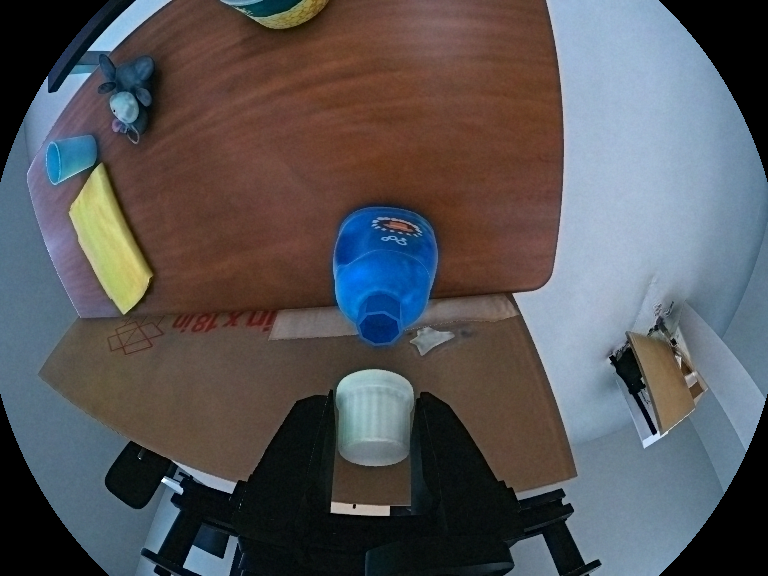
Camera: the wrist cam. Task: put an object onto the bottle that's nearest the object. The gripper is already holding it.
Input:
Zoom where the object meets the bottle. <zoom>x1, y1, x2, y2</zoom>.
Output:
<zoom>250, 260, 460, 470</zoom>
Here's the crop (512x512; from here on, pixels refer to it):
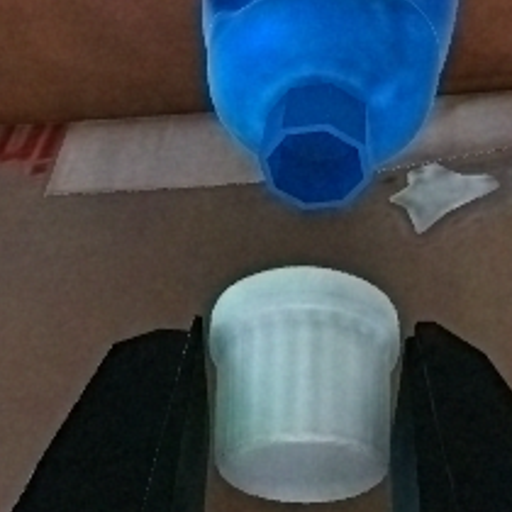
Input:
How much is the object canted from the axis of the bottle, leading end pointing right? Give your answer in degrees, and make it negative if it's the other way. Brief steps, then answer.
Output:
Leading end at (304, 322)
20 mm back along its center line: (302, 449)
If it were straight, that would be at (292, 448)
The difference has a component of 10.3 px right
At about 8.28 px/mm, that's 10.3 / 8.28 = 1.2 mm
Its back end leans asin(1.2 / 20) = 3° that way, so its leading end points left
Answer: -3
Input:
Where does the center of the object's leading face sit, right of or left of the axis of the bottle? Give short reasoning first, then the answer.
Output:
Leading end at (304, 322), bottle at (315, 168)
Gap along the axis ≈ 34.2 mm
Pushed straight on, it lands at (319, 166)
Its miss has a component of 4.3 px right
Scale that way ≈ 5.63 px/mm
Offset = 4.3 / 5.63 = 0.8 mm
Answer: right
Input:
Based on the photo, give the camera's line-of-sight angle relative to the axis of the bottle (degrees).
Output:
41 degrees
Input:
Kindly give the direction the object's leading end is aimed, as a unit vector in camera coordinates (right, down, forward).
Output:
[-0.01, -0.53, 0.85]
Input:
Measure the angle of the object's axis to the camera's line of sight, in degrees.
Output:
54 degrees
